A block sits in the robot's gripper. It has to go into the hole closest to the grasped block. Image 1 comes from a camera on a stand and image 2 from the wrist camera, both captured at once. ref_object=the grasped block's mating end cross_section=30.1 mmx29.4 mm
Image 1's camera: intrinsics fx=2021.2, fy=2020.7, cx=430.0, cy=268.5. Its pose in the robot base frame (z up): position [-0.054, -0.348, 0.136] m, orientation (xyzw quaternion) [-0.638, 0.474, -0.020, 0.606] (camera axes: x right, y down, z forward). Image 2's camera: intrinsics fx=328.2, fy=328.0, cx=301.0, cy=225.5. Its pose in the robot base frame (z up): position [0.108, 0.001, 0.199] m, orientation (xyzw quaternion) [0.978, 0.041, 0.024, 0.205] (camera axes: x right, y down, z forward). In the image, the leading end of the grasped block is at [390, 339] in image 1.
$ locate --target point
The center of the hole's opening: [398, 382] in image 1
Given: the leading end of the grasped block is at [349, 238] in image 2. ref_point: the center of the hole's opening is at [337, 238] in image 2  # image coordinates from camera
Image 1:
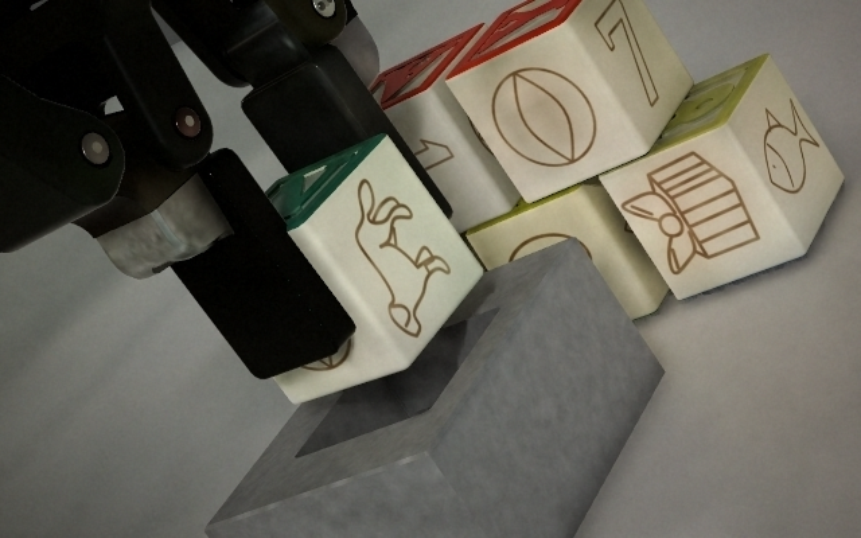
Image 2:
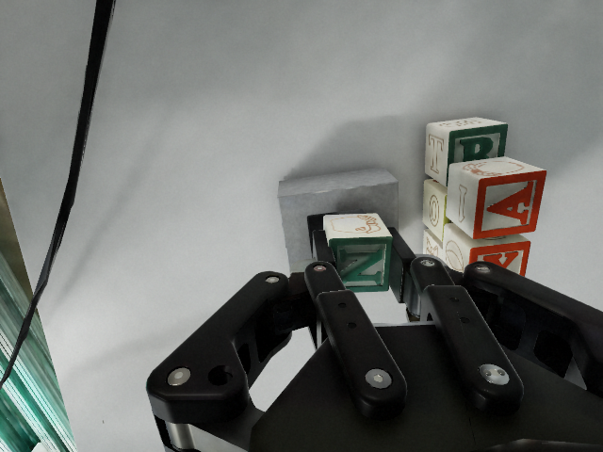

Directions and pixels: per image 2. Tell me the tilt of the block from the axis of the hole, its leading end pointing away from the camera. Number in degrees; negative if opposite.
0
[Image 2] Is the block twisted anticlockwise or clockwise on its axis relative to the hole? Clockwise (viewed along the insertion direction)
Clockwise
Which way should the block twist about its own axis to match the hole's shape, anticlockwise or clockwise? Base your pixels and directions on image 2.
Anticlockwise
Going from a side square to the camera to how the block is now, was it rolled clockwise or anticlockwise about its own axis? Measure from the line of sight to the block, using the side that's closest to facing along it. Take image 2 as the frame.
Clockwise
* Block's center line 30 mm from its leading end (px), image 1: [292, 202]
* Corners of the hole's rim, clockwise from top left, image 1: [370, 356], [502, 305], [429, 410], [292, 460]
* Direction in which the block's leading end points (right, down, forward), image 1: [0.55, 0.79, 0.27]
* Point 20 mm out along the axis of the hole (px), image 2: [342, 255]
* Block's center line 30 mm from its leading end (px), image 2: [360, 266]
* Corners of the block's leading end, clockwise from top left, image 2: [323, 214], [378, 212], [374, 261], [323, 263]
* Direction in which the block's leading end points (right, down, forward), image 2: [-0.03, -0.40, 0.92]
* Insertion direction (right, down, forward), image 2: [-0.03, -0.40, 0.91]
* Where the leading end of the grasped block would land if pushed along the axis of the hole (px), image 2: [348, 234]
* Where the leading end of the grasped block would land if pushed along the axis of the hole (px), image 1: [407, 363]
